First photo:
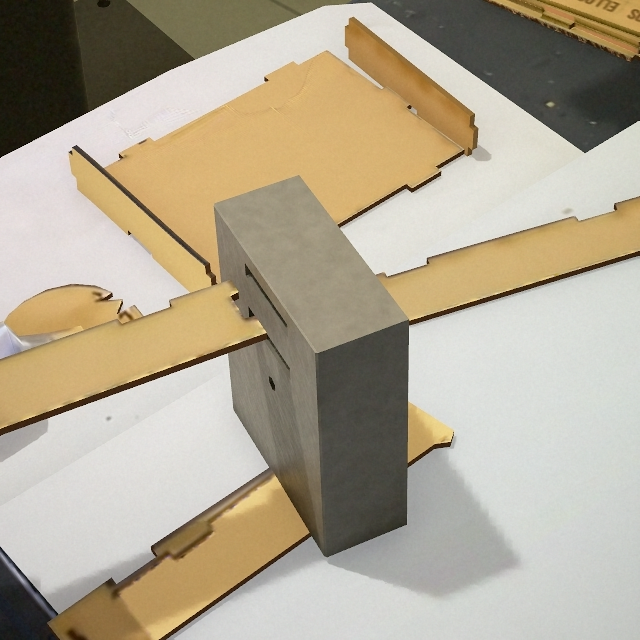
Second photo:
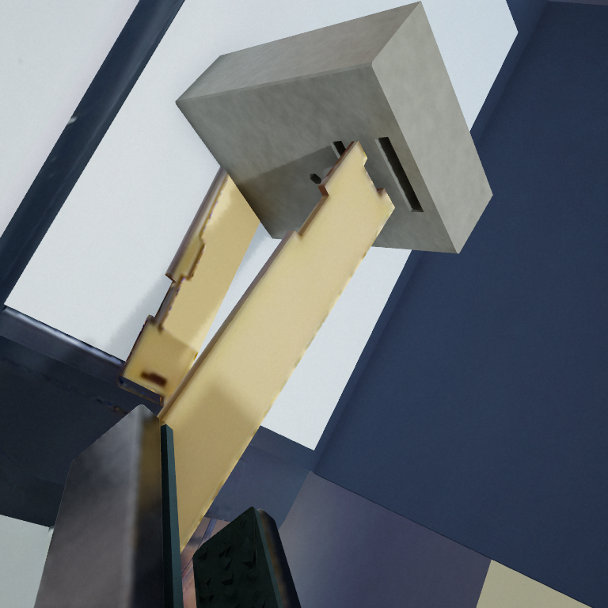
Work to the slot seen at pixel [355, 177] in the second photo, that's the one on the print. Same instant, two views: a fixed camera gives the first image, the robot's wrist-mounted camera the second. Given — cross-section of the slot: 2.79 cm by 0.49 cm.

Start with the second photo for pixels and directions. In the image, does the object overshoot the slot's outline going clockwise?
No.
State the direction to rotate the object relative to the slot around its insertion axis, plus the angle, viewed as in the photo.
clockwise, 2°
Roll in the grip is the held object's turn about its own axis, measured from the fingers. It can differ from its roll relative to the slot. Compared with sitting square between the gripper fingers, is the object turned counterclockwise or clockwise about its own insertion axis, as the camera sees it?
Clockwise
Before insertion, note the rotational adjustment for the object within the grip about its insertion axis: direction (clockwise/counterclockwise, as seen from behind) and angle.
Counterclockwise, 11°
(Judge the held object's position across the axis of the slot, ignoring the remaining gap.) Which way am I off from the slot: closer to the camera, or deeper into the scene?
Closer to the camera.
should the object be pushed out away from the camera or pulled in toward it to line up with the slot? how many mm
pushed out away from the camera, 11.6 mm
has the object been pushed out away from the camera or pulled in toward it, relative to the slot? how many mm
pulled in toward the camera, 11.6 mm
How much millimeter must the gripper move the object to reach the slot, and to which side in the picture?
4.3 mm to the left
